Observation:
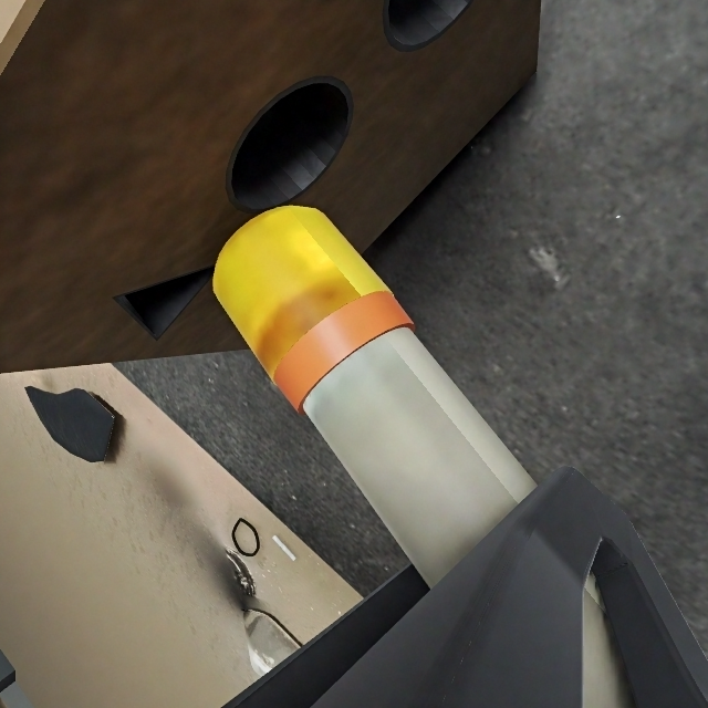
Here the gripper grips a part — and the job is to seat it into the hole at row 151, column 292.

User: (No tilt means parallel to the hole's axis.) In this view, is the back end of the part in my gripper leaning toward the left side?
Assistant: Yes

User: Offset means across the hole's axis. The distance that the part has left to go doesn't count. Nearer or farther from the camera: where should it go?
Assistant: nearer

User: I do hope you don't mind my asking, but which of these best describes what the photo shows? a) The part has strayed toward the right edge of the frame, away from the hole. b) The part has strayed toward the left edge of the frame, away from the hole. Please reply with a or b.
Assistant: b

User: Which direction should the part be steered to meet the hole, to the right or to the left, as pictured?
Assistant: It should be steered to the right.

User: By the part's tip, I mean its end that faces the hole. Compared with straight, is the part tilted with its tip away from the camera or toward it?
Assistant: It's tilted with its tip away from the camera.

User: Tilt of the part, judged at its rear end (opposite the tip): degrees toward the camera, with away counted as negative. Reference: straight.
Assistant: 5.1°
